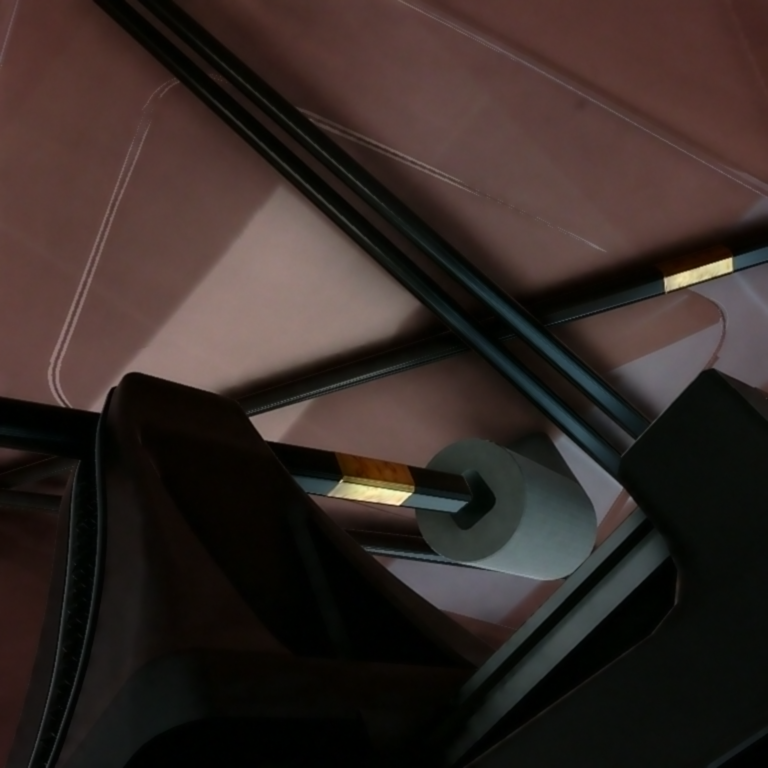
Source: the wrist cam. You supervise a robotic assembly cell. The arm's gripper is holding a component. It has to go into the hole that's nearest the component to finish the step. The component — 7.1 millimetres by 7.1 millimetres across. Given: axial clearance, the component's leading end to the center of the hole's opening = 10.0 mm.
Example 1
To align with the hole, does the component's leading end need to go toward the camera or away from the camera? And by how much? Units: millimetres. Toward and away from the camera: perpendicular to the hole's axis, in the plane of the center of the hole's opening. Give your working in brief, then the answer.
Leading end at (458, 494), hole at (467, 499)
Gap along the axis ≈ 10.0 mm
Pushed straight in, it lands at (479, 501)
Its miss has a component of 12.1 px toward the camera
Scale that way ≈ 3.92 px/mm
Offset = 12.1 / 3.92 = 3.1 mm
=> away, 3.1 mm

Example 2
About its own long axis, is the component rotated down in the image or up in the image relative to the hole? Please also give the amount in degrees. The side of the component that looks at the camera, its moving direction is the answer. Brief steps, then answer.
Across its leading end, its midline runs from (452, 481) to (465, 508)
Matched to the hole, that would run from (451, 482) to (466, 506)
So it's rolled about 9° down in the image
=> down, 9 degrees

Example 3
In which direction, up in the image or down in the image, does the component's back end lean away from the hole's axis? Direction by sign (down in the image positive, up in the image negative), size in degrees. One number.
+7

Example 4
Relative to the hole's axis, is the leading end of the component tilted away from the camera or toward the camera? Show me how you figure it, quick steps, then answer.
Leading end at (458, 494)
50 mm back along its center line: (273, 465)
If it were straight, that would be at (321, 446)
The difference has a component of 44.6 px away from the camera
At about 4.4 px/mm, that's 44.6 / 4.4 = 10.1 mm
Its back end leans asin(10.1 / 50) = 12° that way, so its leading end points toward the camera
=> toward

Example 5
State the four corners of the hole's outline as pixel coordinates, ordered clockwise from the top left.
(437, 496), (472, 464), (499, 501), (463, 534)

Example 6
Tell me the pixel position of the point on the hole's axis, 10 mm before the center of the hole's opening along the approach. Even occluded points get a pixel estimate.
(446, 491)

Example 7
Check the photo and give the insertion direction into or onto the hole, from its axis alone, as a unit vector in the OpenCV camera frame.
[0.54, 0.27, 0.80]

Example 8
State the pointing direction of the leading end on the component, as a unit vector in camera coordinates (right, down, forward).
[0.72, 0.19, 0.67]

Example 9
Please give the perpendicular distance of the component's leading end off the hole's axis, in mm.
3.1 mm
